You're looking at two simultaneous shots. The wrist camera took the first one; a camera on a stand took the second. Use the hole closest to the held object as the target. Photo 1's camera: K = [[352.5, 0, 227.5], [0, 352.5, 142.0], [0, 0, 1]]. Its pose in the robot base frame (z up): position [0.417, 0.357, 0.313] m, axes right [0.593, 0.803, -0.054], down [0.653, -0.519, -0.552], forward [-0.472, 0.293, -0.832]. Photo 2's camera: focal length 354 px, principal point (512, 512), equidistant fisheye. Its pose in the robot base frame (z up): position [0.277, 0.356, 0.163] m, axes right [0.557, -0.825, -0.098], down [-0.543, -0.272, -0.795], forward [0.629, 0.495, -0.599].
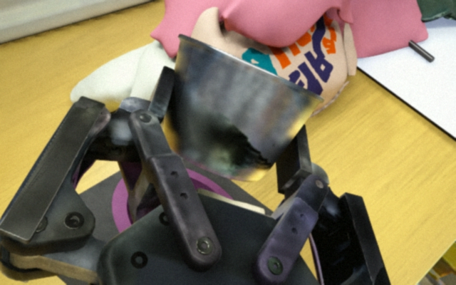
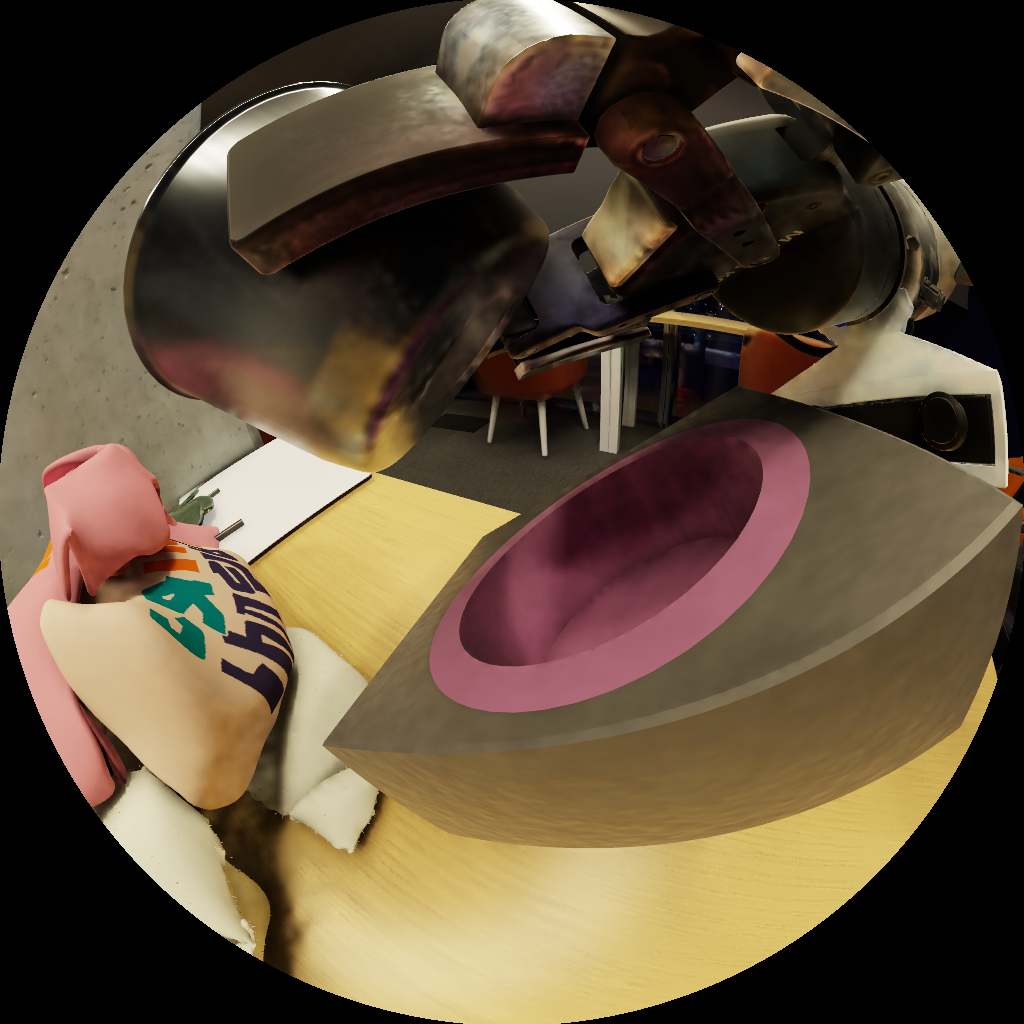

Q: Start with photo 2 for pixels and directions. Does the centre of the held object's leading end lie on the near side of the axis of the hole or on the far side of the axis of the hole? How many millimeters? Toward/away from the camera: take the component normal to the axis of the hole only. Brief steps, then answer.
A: Photo 2: leading end at (464, 354), hole at (596, 529)
Photo 1: leading end at (212, 157), hole at (186, 214)
Let g be the gap along the axis, d the offset away from photo 2's camera, and s the offset to the right in photo 2
s ≈ -1.2 mm
In photo 2 it looks 39.8 mm out along the axis: 0.94 g + 0.34 d = 39.8
In photo 1 it looks -3.9 mm across the axis (right is positive): 0.99 d + 0.15 s = -3.9
Solving: g = 43.7 mm, d = -3.8 mm
=> 3.8 mm to the near side
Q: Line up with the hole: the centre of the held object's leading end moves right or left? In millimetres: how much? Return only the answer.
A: 1.2 mm right
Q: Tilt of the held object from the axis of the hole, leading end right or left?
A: Right
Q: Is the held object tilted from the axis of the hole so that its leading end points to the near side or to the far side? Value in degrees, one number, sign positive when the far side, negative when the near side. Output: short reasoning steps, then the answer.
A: If it were straight, the held object would be seen about 105° from end-on
It's seen about 101° from end-on
Its back end leans 105 - 101 = 4° to the near side, so its leading end points to the far side
=> 4
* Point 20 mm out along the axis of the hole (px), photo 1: (199, 191)
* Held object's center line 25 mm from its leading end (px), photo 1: (230, 115)
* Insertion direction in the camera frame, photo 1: [-0.45, 0.75, 0.48]
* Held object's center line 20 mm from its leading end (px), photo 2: (384, 303)
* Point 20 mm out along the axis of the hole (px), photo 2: (542, 449)
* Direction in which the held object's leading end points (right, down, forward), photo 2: [0.81, 0.56, 0.18]
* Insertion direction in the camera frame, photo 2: [0.58, 0.80, 0.17]
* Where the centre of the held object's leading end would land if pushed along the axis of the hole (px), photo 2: (595, 538)
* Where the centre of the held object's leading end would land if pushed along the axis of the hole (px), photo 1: (180, 210)
